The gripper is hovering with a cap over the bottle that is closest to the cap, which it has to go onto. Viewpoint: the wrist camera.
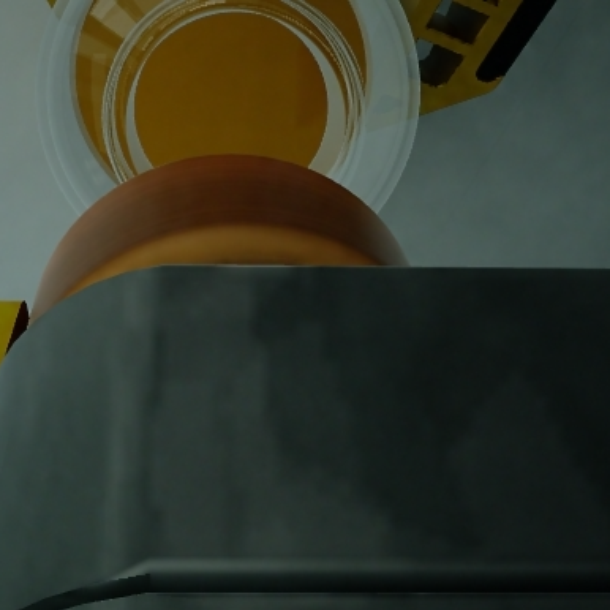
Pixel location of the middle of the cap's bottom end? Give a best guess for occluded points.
(226, 335)
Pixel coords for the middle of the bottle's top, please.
(236, 126)
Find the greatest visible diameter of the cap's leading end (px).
384
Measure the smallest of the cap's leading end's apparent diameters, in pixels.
342
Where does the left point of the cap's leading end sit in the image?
(33, 338)
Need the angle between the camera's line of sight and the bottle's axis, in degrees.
7
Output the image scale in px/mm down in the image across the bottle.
7.4
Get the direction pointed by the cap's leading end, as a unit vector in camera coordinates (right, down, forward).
[-0.04, -0.44, 0.90]
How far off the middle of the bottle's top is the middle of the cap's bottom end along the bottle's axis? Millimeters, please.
Unclear from nearly end-on: probably 7 to 22 mm. A look from the side would settle it.
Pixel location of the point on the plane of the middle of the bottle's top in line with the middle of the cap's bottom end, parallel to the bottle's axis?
(223, 302)
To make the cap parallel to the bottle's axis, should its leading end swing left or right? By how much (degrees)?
1 degree right
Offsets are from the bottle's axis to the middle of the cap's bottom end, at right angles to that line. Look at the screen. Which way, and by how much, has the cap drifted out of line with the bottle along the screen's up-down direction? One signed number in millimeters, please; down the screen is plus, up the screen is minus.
+25 mm
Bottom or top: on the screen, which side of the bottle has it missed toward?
bottom
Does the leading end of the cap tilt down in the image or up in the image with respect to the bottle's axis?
up
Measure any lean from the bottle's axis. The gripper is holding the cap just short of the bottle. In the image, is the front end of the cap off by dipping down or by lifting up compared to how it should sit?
up
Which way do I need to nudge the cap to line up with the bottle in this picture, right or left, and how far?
Right, 2 mm
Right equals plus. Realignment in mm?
2 mm
